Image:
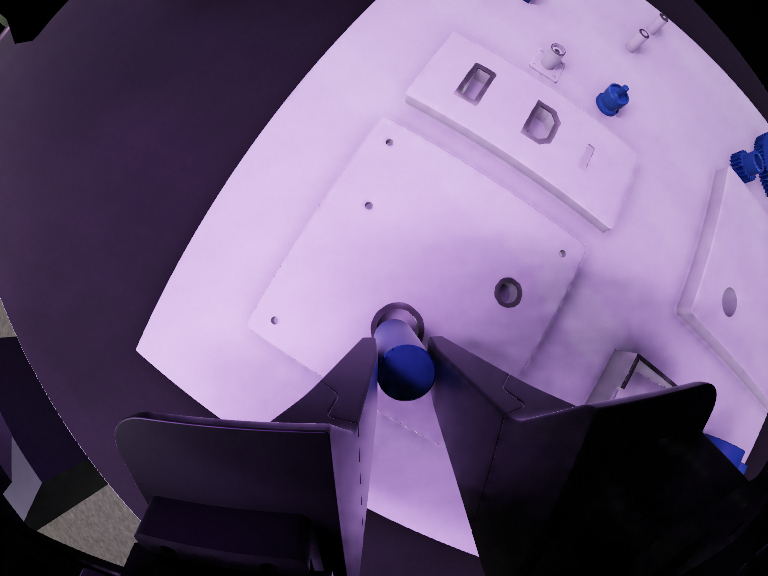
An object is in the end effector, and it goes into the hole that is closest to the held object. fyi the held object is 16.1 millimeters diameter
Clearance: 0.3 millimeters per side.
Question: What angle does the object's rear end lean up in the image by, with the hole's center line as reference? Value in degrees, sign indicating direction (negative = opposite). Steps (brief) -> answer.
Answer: Leading end at (393, 338)
30 mm back along its center line: (400, 356)
If it were straight, that would be at (397, 348)
The difference has a component of 8.7 px down in the image
At about 3.12 px/mm, that's 8.7 / 3.12 = 2.8 mm
Its rear end leans asin(2.8 / 30) = 5° that way, so its leading end points up in the image
So: -5

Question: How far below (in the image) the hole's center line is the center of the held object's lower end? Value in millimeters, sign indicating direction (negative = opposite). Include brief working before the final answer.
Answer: Leading end at (393, 338), hole at (397, 330)
Gap along the axis ≈ 2.4 mm
Pushed straight in, it lands at (393, 338)
Its miss has a component of 8.1 px down in the image
Scale that way ≈ 2.46 px/mm
Offset = 8.1 / 2.46 = 3.3 mm
So: 3.3

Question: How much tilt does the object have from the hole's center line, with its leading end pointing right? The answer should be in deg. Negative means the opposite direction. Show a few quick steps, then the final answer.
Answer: Leading end at (393, 338)
30 mm back along its center line: (400, 356)
If it were straight, that would be at (397, 348)
The difference has a component of 3.4 px right
At about 3.16 px/mm, that's 3.4 / 3.16 = 1.1 mm
Its rear end leans asin(1.1 / 30) = 2° that way, so its leading end points left
So: -2
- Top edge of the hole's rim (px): (397, 308)
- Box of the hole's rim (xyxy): [376, 308, 418, 351]
